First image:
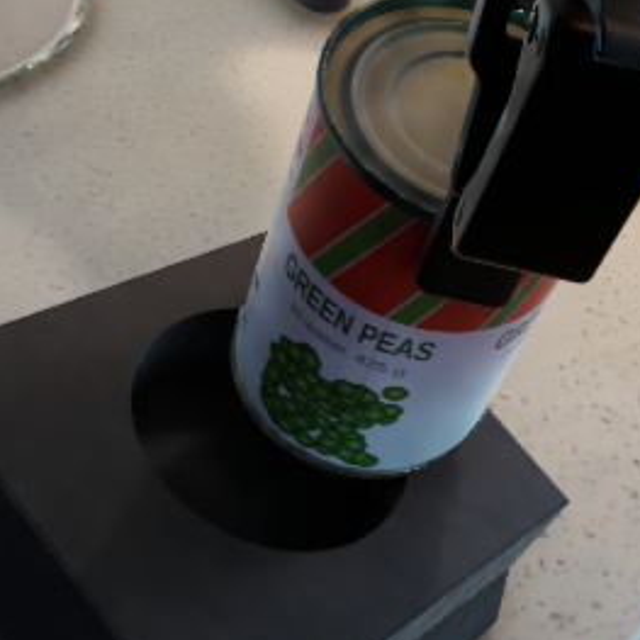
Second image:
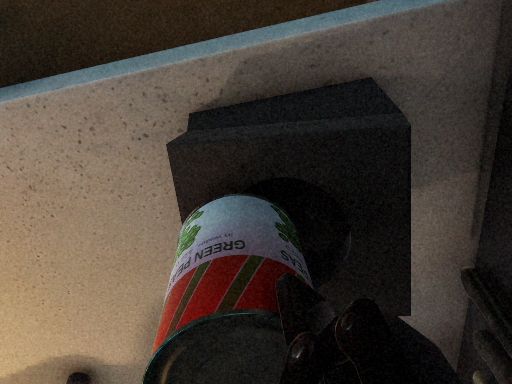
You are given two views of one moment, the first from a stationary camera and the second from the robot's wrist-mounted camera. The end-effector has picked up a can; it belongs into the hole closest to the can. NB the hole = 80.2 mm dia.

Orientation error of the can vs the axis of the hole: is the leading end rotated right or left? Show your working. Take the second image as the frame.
Leading end at (238, 248)
50 mm back along its center line: (240, 296)
If it were straight, that would be at (215, 294)
The difference has a component of 23.6 px right
At about 1.97 px/mm, that's 23.6 / 1.97 = 12.0 mm
Its rear end leans asin(12.0 / 50) = 14° that way, so its leading end points left
Answer: left
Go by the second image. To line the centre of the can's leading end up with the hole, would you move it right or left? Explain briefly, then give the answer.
Leading end at (238, 248), hole at (285, 237)
Gap along the axis ≈ 12.9 mm
Pushed straight in, it lands at (243, 238)
Its miss has a component of 38.8 px left
Scale that way ≈ 1.57 px/mm
Offset = 38.8 / 1.57 = 24.7 mm
Answer: right
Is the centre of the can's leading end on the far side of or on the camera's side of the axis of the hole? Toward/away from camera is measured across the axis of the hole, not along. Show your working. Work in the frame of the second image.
The second image: leading end at (238, 248), hole at (285, 237)
The first image: leading end at (364, 360), hole at (277, 422)
Let g be the gap along the axis, d the offset away from the second image's camera, and s the offset to the right in the second image
s ≈ -24.8 mm
In the second image it looks 14.7 mm out along the axis: 0.47 g + 0.88 d + 0.09 s = 14.7
In the first image it looks 27.5 mm out along the axis: 0.69 g + 0.54 d - 0.49 s = 27.5
Solving: g = 12.3 mm, d = 12.6 mm
Answer: far side
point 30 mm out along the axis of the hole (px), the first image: (324, 356)
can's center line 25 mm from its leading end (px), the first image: (386, 311)
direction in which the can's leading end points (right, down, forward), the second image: [-0.05, -0.37, 0.93]
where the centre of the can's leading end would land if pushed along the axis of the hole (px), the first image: (345, 387)
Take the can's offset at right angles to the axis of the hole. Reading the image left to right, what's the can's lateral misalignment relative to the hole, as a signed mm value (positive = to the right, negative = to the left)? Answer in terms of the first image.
+9.7 mm
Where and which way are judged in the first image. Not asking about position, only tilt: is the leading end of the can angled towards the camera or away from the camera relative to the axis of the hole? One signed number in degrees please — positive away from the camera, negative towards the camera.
13
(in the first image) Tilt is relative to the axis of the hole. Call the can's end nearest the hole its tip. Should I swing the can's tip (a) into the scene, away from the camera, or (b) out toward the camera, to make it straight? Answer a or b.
b
